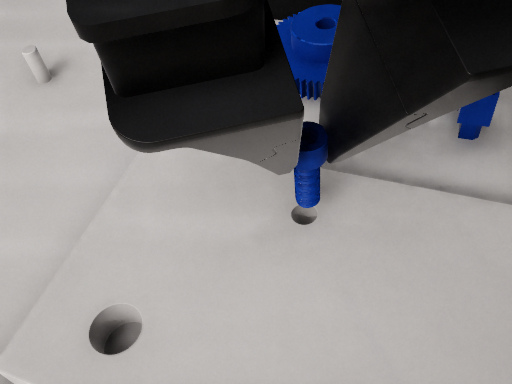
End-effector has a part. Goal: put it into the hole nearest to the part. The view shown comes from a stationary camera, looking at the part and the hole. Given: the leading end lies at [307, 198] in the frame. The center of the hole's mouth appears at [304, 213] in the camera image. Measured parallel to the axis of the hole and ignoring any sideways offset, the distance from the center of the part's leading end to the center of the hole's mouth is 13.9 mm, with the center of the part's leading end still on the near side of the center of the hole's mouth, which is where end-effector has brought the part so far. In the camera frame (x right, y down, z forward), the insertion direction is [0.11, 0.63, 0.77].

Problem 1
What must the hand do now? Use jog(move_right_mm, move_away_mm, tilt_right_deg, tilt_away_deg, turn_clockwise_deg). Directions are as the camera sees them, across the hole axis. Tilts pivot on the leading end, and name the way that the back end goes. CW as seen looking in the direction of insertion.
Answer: jog(-1.5, 4.2, -1, 0, 0)
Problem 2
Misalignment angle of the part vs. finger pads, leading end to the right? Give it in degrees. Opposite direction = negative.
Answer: +0.9
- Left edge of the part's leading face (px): [295, 198]
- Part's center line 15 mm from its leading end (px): [306, 167]
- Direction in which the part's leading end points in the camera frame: [0.09, 0.64, 0.77]
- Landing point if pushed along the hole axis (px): [309, 223]
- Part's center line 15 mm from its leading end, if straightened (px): [306, 167]
